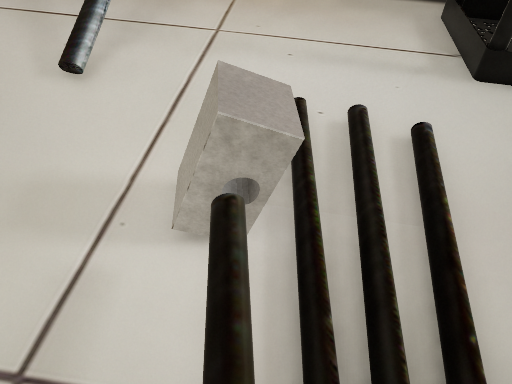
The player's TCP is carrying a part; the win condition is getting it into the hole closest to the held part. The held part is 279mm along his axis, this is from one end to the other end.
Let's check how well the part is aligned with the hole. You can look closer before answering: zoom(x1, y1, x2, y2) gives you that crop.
zoom(120, 110, 360, 350)
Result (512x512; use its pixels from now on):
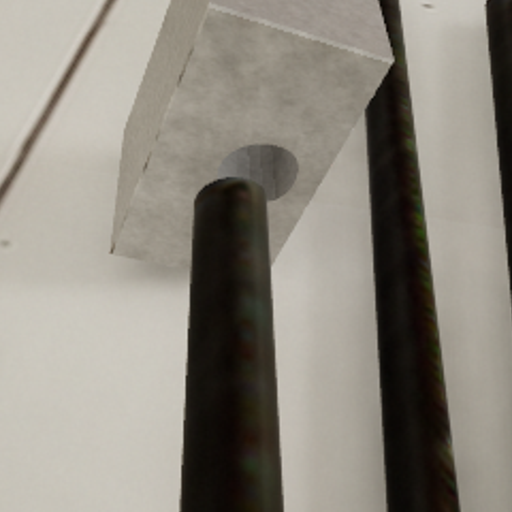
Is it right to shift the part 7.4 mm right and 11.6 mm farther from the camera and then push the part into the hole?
No. Tilt the part's rear end 5 degrees farther from the camera, pivoting on its leading end. Then make that move, and push it straight in.
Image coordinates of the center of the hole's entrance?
(259,173)
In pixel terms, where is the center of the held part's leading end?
(231,205)
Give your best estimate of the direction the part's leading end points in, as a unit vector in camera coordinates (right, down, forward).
[-0.06, -0.62, 0.78]
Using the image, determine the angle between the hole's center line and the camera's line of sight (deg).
44 degrees
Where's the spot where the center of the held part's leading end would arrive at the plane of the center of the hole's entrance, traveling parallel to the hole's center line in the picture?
(230,142)
